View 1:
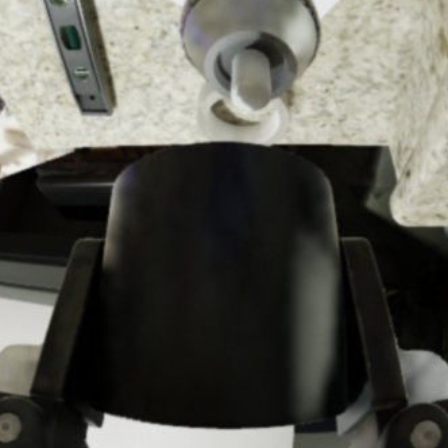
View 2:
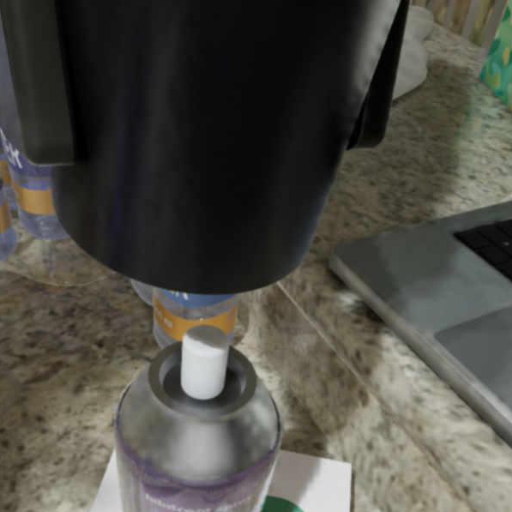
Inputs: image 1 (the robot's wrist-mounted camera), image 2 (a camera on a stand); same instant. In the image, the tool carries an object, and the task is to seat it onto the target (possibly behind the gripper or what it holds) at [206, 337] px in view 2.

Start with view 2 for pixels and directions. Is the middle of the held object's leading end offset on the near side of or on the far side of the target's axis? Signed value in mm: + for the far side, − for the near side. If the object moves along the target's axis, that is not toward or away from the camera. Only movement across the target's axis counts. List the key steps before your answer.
View 2: leading end at [187, 205], target at [206, 337]
View 1: leading end at [222, 204], target at [251, 98]
Let g be the gap along the axis, d the offset away from view 2's camera, and s the offset to the right in view 2
s ≈ -6.0 mm
In view 2 it looks 25.2 mm out along the axis: 0.75 g + 0.66 d + 0.02 s = 25.2
In view 1 it looks 24.5 mm out along the axis: 0.67 g - 0.67 d + 0.33 s = 24.5
Solving: g = 36.5 mm, d = -3.1 mm
So: -3.1
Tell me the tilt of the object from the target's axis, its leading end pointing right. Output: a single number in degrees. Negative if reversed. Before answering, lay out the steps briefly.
Leading end at [187, 205]
30 mm back along its center line: [213, 32]
If it were straight, that would be at [194, 24]
The difference has a component of 19.0 px right
At about 6.49 px/mm, that's 19.0 / 6.49 = 2.9 mm
Its tail end leans asin(2.9 / 30) = 6° that way, so its leading end points left
So: -6
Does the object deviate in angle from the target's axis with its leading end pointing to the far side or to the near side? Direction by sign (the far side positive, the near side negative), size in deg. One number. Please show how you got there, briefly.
Leading end at [187, 205]
30 mm back along its center line: [213, 32]
If it were straight, that would be at [194, 24]
The difference has a component of 4.3 px to the near side
At about 2.12 px/mm, that's 4.3 / 2.12 = 2.0 mm
Its tail end leans asin(2.0 / 30) = 4° that way, so its leading end points to the far side
So: 4
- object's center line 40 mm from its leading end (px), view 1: [219, 380]
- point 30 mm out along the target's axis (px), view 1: [251, 182]
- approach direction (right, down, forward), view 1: [0.11, -0.84, 0.54]
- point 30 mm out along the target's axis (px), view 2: [215, 230]
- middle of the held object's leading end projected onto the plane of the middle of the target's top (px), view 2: [182, 343]
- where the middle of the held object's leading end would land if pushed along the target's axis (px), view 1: [228, 98]
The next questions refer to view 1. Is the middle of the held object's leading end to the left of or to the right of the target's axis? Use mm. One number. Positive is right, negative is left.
-6.7
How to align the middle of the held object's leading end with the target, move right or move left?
right
